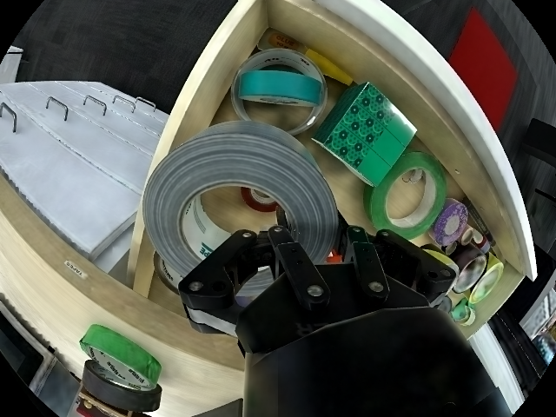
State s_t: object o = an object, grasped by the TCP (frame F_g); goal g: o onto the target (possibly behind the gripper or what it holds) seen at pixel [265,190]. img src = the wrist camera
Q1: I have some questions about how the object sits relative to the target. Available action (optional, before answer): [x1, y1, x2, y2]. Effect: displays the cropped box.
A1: [110, 60, 360, 310]
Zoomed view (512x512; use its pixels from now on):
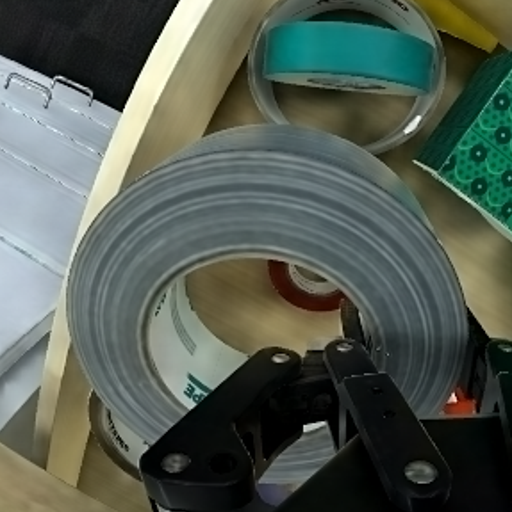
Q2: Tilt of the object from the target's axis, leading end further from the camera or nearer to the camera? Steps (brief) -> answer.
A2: Leading end at (273, 289)
30 mm back along its center line: (264, 330)
If it were straight, that would be at (261, 321)
The difference has a component of 8.7 px further from the camera
At about 2.42 px/mm, that's 8.7 / 2.42 = 3.6 mm
Its rear end leans asin(3.6 / 30) = 7° that way, so its leading end points nearer to the camera
Final answer: nearer
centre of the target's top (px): (319, 266)
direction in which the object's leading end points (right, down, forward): [-0.03, -0.52, 0.85]
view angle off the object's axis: 30°
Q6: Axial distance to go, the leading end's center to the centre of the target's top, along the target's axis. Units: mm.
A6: Can't tell exactly at this size: about 33 to 57 mm. A closer look would settle it.
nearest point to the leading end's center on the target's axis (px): (314, 301)
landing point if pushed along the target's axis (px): (285, 257)
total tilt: 8°
